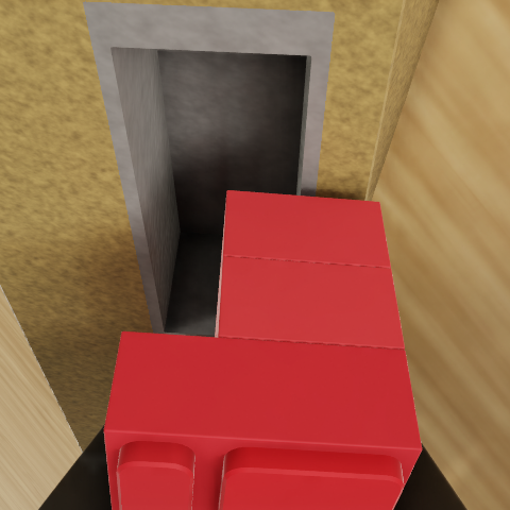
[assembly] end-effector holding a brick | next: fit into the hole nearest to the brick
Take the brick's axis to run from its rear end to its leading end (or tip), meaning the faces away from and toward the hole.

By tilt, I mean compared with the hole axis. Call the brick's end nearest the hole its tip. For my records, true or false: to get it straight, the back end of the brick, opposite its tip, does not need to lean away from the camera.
False
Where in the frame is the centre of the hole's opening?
(220, 227)
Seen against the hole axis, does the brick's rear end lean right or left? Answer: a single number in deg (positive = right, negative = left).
3
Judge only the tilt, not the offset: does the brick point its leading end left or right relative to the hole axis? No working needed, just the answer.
Left
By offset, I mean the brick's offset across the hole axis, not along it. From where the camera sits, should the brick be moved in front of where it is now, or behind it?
in front
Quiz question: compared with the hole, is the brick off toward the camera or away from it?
Away from it
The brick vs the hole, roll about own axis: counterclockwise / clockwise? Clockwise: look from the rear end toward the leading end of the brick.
Clockwise
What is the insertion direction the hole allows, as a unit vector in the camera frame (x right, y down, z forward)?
[0.07, -0.80, 0.59]
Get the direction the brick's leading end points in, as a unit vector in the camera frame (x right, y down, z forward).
[0.01, -0.70, 0.71]
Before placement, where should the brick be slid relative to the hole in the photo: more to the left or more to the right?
It should be slid more to the left.
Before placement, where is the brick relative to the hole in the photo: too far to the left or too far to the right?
It's too far to the right.
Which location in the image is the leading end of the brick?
(277, 341)
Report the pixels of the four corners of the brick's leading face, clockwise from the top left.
(226, 189), (380, 201), (312, 444), (206, 438)
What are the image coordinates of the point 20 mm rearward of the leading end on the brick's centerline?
(279, 489)
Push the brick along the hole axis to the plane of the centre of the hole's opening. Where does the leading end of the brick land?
(280, 296)
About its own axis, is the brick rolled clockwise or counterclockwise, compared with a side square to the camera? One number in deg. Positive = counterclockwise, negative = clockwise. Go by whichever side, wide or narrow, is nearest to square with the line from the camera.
-7
